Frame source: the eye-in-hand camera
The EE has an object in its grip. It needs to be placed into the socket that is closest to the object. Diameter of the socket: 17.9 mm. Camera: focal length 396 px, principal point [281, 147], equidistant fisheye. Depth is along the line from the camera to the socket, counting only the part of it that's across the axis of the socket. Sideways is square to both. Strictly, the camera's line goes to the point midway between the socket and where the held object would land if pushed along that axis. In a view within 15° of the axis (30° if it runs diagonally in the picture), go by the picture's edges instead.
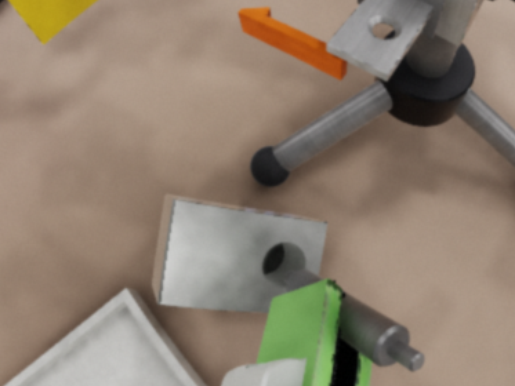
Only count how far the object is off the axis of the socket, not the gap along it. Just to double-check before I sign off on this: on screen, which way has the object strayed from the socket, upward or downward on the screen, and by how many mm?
Downward, 2.7 mm
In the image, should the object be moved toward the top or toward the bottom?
Top
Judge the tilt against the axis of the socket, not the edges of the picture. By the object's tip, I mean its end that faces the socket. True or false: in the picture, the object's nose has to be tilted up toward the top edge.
False
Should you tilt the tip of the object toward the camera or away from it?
away
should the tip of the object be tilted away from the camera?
yes
